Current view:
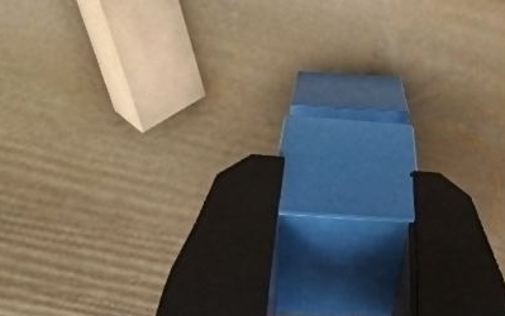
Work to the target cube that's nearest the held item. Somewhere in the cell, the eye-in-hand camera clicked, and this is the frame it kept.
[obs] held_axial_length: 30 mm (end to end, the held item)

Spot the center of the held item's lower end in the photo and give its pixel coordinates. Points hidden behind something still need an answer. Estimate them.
(344, 170)

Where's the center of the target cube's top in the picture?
(346, 164)

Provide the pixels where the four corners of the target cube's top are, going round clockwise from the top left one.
(289, 104), (409, 111), (399, 218), (286, 213)

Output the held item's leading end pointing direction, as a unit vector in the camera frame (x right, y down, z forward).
[-0.01, -0.61, 0.79]

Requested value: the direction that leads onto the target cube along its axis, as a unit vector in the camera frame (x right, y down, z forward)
[-0.05, -0.40, 0.91]

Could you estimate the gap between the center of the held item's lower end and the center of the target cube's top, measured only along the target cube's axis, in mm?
18.3 mm

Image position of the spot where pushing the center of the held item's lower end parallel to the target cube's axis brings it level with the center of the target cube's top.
(344, 139)

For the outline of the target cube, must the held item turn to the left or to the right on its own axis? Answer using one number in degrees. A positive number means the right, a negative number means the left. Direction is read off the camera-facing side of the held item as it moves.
-1

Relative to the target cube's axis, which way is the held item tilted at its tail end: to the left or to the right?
left

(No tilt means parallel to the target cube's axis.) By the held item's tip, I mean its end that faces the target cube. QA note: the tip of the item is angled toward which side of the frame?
Right

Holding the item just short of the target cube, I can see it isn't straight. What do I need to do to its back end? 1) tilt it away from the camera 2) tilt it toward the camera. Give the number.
2

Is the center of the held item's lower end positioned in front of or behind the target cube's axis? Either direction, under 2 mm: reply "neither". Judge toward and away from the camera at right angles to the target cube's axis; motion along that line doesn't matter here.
in front

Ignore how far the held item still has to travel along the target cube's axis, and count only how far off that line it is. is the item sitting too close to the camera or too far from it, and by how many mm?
too close to the camera, 6.8 mm
